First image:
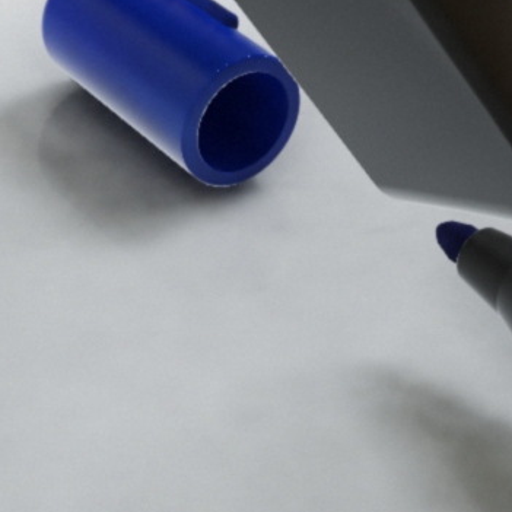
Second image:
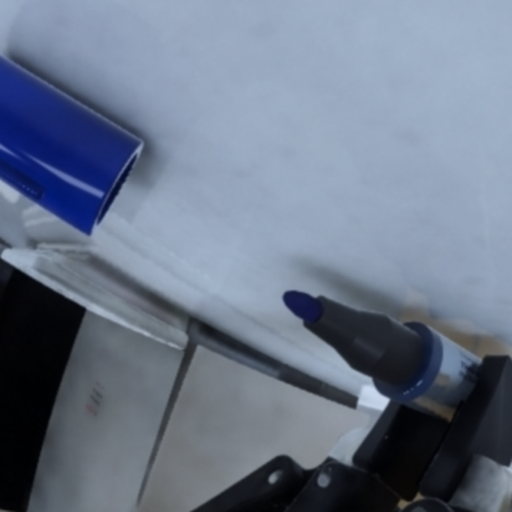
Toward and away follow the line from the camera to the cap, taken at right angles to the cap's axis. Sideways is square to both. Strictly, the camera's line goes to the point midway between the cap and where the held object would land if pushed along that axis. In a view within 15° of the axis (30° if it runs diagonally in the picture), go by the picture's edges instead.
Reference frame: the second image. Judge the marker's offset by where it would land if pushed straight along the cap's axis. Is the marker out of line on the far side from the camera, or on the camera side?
On the camera side, 3.1 mm.
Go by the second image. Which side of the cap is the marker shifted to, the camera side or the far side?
The camera side, 3.1 mm.
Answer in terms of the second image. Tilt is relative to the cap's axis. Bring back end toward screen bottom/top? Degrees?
Toward screen top, 2°
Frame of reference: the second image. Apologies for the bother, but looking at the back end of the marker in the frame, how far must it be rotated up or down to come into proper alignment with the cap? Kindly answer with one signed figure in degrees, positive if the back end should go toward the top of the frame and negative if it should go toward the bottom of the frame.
+2°
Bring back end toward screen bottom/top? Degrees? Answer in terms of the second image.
Toward screen top, 2°
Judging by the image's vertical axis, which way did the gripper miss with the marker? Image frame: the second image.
Down
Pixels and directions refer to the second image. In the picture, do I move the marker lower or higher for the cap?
Move it higher in the picture.
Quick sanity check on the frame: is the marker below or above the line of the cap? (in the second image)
Below
